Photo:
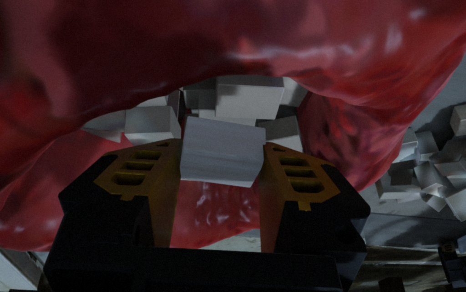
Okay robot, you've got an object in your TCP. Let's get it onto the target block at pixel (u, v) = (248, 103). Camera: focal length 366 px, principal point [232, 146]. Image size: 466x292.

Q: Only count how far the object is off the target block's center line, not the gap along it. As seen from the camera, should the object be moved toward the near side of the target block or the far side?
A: far
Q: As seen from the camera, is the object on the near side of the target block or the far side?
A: near
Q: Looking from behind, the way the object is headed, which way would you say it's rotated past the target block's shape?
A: Clockwise.
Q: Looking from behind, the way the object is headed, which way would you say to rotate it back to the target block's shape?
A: Counterclockwise.
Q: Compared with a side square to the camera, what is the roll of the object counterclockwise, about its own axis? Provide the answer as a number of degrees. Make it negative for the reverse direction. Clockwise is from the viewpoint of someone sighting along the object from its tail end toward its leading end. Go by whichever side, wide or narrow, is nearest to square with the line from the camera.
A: -9
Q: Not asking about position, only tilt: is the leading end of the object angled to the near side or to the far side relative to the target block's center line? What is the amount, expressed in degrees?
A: Near side, 1°
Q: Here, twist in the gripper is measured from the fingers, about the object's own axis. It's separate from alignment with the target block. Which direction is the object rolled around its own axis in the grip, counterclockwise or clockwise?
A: Clockwise
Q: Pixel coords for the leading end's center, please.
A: [221, 137]
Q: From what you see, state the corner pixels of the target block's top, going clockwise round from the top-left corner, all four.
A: [217, 84], [285, 88], [275, 120], [214, 117]
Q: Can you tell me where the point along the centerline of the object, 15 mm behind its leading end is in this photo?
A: [220, 165]
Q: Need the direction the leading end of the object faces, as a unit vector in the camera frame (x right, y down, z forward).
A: [0.04, -0.84, 0.55]
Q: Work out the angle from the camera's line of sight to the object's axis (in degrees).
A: 56°
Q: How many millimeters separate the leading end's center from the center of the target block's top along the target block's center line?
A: 32 mm
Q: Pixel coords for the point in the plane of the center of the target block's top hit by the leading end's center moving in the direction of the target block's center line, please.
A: [221, 88]
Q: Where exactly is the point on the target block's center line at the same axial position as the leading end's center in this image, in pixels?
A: [251, 151]
